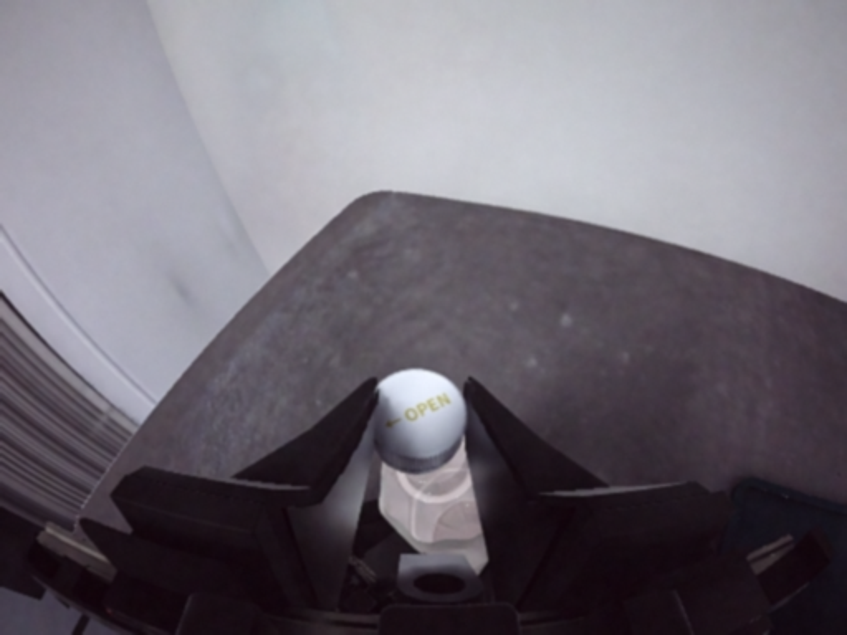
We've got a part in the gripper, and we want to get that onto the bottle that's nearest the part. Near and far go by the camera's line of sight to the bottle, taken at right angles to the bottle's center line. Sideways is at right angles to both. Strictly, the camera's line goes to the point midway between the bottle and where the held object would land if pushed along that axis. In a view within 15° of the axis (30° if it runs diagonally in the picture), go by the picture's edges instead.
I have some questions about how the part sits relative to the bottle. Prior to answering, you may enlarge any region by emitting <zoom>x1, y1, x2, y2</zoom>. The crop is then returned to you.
<zoom>320, 380, 490, 550</zoom>
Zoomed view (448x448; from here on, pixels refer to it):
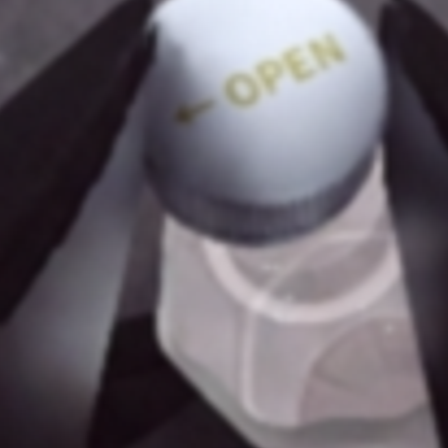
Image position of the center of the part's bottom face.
[253, 132]
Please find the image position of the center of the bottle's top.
[294, 183]
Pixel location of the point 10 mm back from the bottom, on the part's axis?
[256, 99]
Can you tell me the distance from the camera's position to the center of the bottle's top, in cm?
13.4 cm
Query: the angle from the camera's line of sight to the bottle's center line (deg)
24
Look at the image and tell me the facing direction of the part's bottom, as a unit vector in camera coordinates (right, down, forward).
[-0.05, 0.64, 0.77]
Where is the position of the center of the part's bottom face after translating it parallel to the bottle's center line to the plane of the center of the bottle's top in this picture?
[270, 167]
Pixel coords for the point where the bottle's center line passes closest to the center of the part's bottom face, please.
[278, 149]
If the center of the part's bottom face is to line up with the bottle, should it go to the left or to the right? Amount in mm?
1.9 mm right
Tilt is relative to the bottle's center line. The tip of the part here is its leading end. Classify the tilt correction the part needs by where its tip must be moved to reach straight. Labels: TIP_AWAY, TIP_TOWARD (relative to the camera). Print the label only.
TIP_TOWARD
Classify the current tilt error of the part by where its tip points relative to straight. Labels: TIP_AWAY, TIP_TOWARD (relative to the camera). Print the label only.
TIP_AWAY
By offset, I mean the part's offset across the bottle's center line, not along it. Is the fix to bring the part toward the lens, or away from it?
Toward the lens, 3.5 mm.
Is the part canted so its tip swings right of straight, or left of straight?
Left
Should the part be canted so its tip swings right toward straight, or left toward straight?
Right
